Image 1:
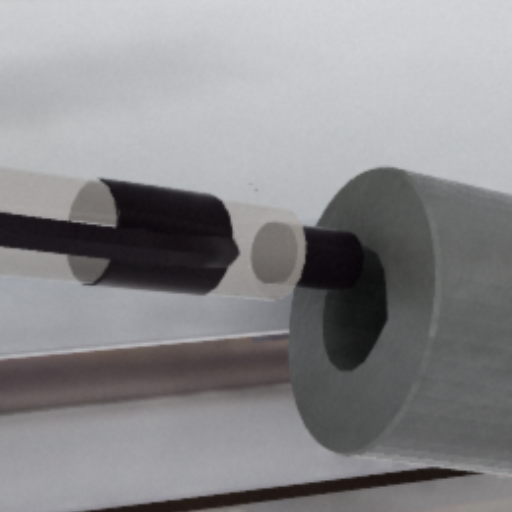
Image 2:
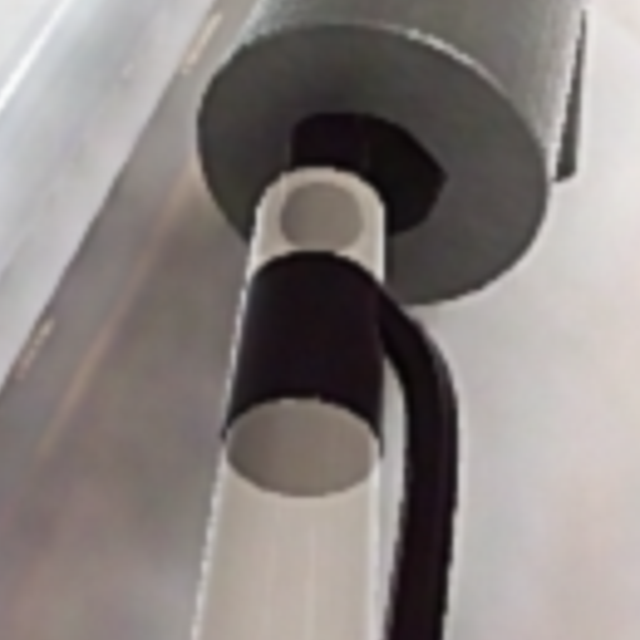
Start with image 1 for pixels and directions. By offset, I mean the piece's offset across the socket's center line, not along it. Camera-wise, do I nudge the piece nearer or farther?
nearer
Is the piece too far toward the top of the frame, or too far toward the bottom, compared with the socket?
Too far toward the top
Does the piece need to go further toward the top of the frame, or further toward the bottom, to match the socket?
Further toward the bottom
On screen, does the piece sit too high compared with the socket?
Yes
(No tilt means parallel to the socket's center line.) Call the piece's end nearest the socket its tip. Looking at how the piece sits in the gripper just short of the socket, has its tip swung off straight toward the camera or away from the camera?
Its tip has swung 11° away from the camera.
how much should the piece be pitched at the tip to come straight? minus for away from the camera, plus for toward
+11°
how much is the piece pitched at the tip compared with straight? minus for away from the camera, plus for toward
-11°
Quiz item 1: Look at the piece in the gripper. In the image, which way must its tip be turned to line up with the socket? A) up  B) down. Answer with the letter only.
B
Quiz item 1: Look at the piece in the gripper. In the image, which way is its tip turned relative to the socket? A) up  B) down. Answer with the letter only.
A
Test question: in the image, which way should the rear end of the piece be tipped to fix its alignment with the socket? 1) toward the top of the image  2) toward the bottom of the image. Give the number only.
1
